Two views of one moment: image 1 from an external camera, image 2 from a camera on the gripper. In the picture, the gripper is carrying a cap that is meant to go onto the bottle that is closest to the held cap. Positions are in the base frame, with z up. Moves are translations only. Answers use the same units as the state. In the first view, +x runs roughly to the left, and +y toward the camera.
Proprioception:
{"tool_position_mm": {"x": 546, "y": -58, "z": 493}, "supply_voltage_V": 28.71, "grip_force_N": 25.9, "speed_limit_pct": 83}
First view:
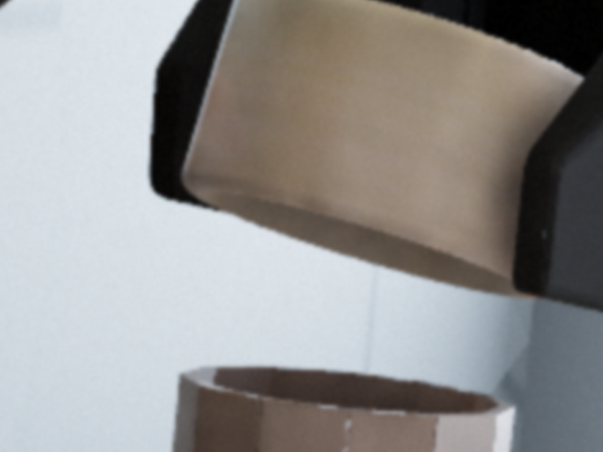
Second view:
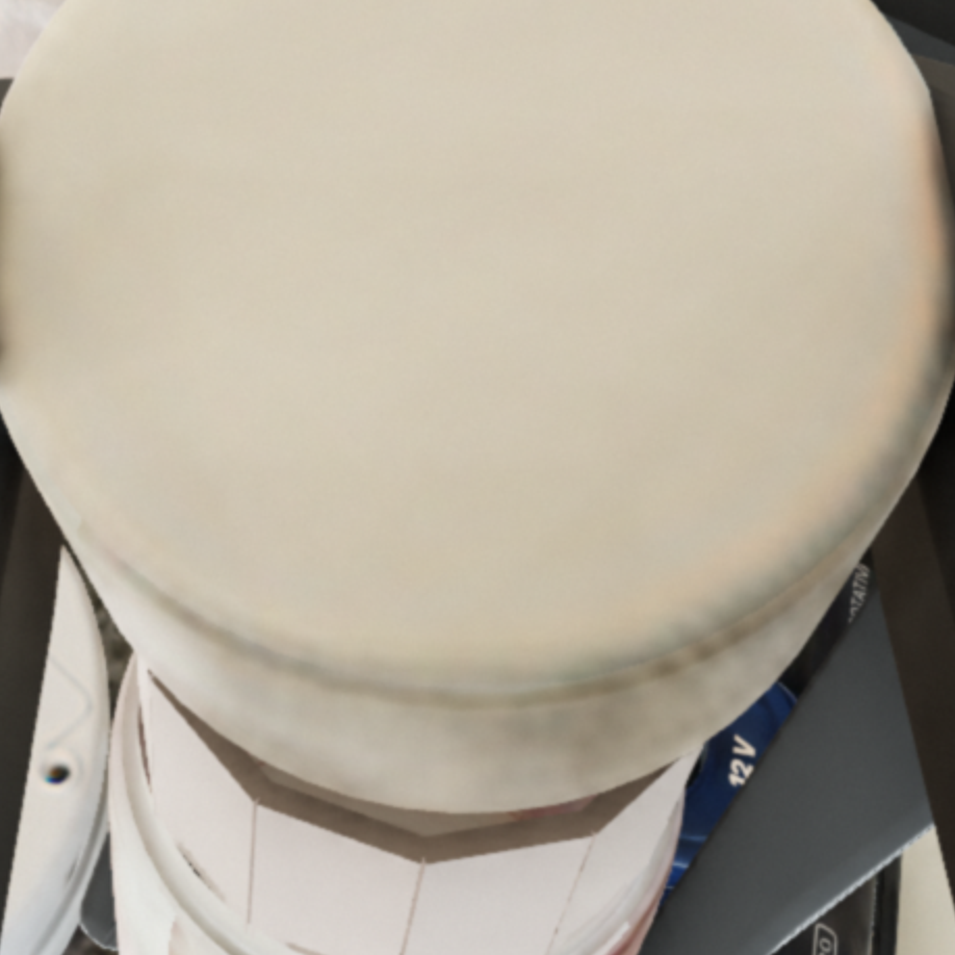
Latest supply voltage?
28.71 V
